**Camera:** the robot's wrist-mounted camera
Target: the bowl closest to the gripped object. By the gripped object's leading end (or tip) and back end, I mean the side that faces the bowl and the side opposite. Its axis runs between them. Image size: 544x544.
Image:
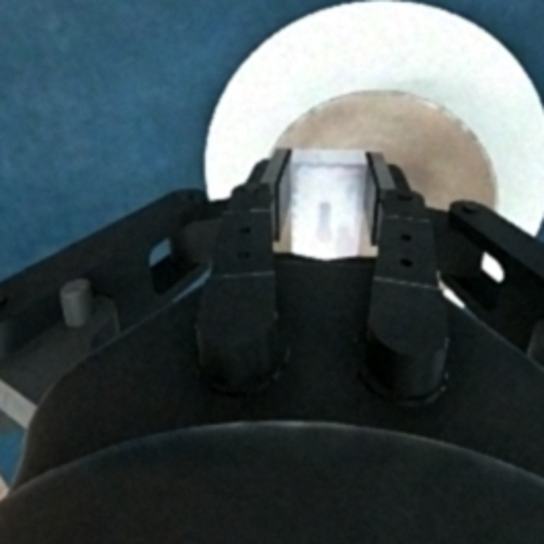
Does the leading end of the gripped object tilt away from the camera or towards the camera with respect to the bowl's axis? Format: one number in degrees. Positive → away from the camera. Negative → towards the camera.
-14
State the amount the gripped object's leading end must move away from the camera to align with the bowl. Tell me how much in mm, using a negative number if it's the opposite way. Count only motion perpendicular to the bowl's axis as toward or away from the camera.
11.4
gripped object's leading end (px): (326, 202)
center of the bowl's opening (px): (375, 211)
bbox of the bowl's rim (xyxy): [260, 95, 493, 311]
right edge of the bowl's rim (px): (494, 203)
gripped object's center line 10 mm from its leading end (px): (326, 217)
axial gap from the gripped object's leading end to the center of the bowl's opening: 11.6 mm
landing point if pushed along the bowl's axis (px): (327, 193)
